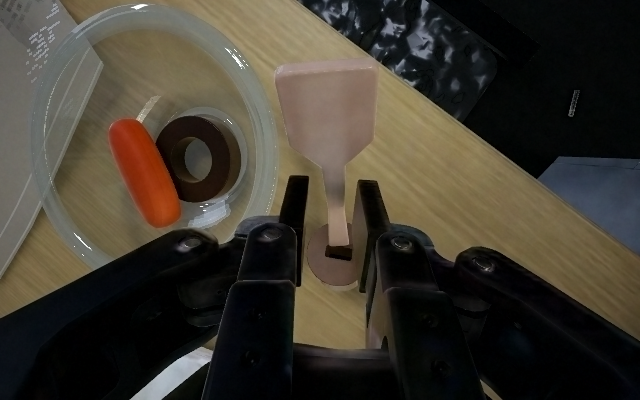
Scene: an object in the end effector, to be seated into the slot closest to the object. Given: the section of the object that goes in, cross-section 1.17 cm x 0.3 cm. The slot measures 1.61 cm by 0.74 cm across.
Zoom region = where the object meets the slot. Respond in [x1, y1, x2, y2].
[290, 200, 390, 300]
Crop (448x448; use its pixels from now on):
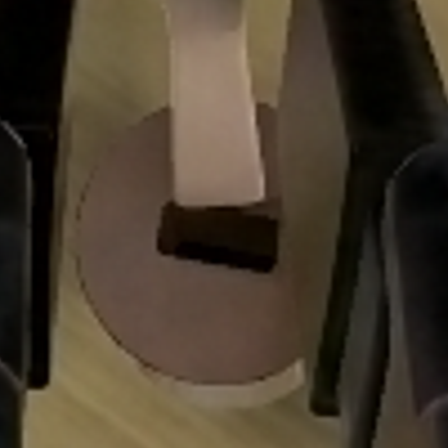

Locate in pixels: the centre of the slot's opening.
[218, 236]

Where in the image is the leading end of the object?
[219, 196]

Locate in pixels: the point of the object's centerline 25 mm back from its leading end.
[215, 142]

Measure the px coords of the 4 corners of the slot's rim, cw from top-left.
[163, 199], [283, 219], [274, 274], [154, 253]

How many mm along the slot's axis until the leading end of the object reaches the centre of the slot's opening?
Unclear from nearly end-on: probably 0 to 22 mm. A look from the side would settle it.

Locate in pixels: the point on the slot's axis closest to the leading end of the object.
[217, 230]

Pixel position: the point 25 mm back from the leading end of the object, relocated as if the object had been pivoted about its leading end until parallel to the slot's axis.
[213, 154]

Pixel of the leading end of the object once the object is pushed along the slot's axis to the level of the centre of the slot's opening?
[220, 203]

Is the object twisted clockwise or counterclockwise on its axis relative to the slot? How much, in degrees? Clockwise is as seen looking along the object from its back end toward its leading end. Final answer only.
14° counterclockwise

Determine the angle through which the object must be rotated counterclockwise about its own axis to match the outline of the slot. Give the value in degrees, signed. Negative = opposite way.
-14

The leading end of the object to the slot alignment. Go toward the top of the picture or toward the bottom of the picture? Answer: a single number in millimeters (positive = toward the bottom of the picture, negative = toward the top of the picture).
4.5

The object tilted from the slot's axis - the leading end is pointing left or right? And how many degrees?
1° left

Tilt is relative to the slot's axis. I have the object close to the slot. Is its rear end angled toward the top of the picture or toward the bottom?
Top

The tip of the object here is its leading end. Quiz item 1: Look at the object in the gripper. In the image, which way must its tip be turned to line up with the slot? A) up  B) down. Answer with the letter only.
A

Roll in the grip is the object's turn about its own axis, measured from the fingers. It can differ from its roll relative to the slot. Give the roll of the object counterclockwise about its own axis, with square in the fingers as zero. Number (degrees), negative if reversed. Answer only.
6

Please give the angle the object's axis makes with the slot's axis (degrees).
3
